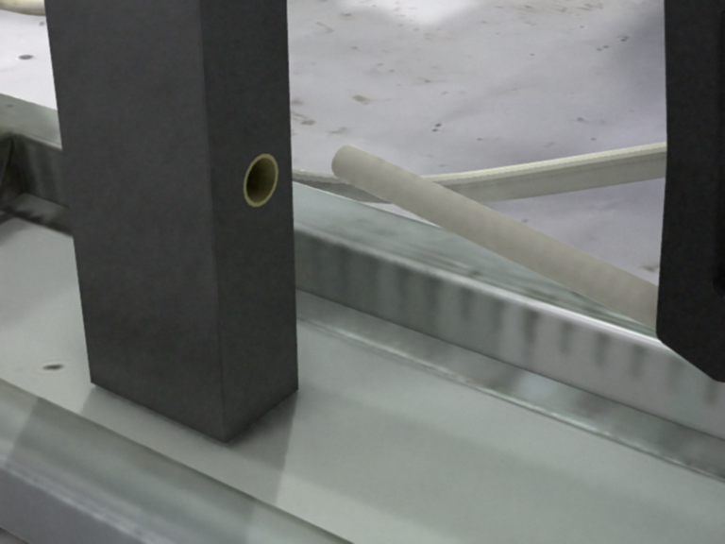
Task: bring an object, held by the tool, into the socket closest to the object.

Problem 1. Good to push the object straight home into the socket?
No. Tilt the object's rear end 8° toward the top of the picture, pivoting on its leading end. Shift the object 8.8 mm toward the bottom of the picture. Then guide it straight in.
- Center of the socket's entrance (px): (261, 180)
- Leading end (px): (341, 159)
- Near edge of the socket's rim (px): (247, 176)
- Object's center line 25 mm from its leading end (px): (441, 206)
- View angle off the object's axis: 57°
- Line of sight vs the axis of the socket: 54°
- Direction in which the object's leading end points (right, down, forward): [-0.77, -0.40, 0.49]
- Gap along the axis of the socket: 17.6 mm
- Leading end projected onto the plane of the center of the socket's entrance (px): (273, 139)
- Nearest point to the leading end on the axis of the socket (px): (328, 201)
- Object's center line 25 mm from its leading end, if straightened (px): (447, 190)
